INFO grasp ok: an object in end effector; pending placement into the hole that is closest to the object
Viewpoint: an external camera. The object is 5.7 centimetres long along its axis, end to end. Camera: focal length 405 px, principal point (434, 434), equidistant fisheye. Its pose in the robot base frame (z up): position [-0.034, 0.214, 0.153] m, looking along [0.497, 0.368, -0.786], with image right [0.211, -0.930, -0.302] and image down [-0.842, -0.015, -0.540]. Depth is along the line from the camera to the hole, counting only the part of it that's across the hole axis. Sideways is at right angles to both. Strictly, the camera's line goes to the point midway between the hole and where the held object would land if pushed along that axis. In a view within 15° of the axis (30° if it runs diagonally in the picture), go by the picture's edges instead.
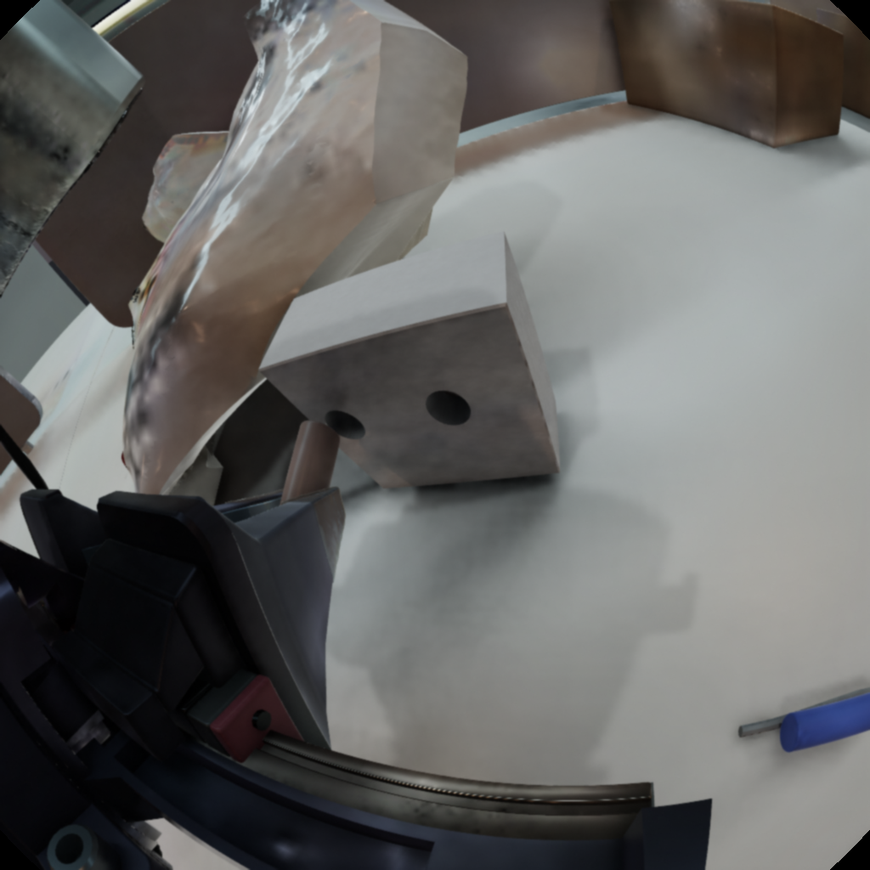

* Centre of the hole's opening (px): (345, 425)
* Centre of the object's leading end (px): (320, 432)
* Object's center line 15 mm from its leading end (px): (310, 473)
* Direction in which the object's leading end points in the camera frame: [0.09, -0.88, 0.47]
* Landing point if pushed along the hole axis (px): (328, 408)
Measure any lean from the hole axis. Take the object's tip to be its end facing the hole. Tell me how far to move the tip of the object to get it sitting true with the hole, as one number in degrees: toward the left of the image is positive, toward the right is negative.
-2°
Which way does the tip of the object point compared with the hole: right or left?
Left
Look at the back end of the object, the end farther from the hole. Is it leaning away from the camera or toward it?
Away
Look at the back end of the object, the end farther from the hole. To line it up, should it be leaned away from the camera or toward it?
Toward it
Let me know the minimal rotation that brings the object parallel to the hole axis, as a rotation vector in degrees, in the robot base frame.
[0, 4, 0]
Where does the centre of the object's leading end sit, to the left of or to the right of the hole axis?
Left
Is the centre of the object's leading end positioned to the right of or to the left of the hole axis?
Left
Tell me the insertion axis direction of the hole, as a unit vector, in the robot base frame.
[0.99, 0.11, 0.00]
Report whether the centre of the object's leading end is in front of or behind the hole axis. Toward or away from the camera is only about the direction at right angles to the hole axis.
In front
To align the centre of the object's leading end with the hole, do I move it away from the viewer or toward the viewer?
Away
